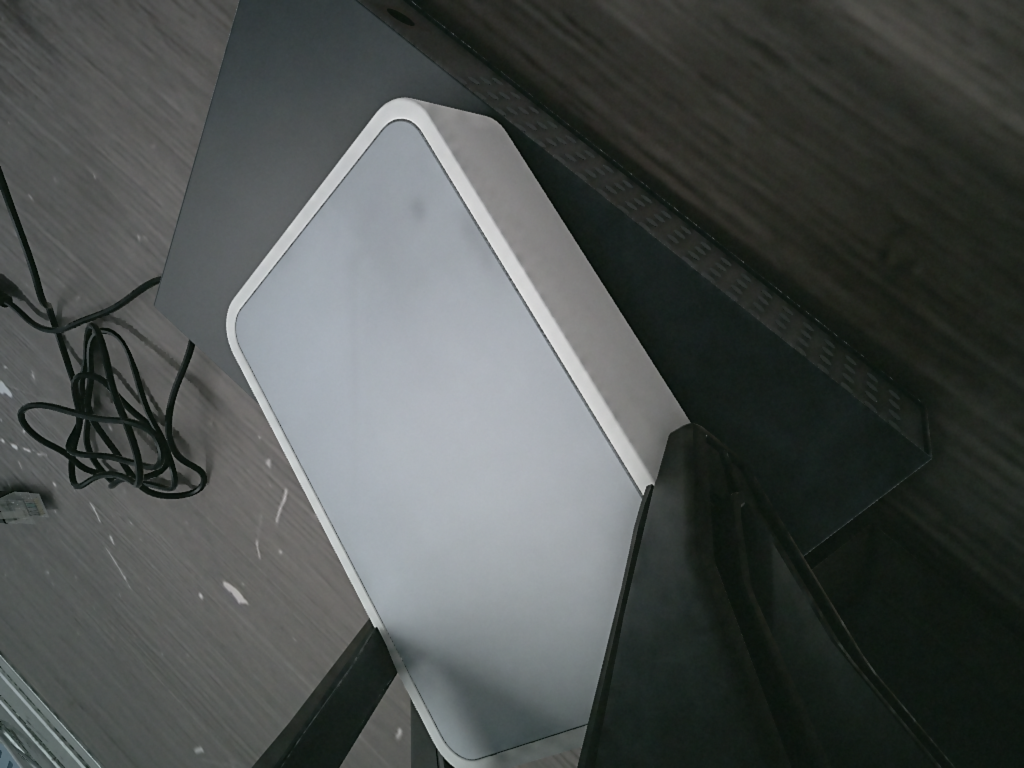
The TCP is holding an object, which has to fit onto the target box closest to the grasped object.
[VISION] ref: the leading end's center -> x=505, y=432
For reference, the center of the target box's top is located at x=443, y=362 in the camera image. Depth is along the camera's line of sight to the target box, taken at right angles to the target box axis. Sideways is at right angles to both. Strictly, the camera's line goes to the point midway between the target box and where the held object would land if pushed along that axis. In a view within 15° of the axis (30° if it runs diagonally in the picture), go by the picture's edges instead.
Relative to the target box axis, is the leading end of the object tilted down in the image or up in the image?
Down
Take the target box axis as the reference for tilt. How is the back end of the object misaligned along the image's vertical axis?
Tilted up
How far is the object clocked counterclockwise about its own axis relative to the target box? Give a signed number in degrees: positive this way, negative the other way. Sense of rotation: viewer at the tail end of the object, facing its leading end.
-14
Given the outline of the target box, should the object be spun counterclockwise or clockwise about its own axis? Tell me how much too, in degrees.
Counterclockwise, 14°
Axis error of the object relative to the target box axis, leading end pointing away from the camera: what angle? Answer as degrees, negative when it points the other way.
0
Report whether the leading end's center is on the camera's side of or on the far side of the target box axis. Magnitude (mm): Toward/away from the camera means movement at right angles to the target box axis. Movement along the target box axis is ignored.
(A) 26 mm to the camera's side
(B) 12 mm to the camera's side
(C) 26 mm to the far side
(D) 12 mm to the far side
B
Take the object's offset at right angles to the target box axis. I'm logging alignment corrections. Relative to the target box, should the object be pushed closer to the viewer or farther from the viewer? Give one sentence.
It should be pushed farther from the viewer.
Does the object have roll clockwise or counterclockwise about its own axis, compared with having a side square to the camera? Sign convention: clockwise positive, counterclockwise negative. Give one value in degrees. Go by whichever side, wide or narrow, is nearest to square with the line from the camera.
-11
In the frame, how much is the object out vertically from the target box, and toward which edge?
19 mm, toward the bottom edge
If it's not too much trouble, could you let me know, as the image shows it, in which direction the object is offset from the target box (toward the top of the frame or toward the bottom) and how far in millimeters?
Toward the bottom of the frame, 19 mm
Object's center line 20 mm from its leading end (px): x=439, y=458
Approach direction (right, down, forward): [0.45, -0.34, 0.83]
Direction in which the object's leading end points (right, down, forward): [0.56, -0.17, 0.81]
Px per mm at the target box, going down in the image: 4.6
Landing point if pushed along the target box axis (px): x=531, y=409
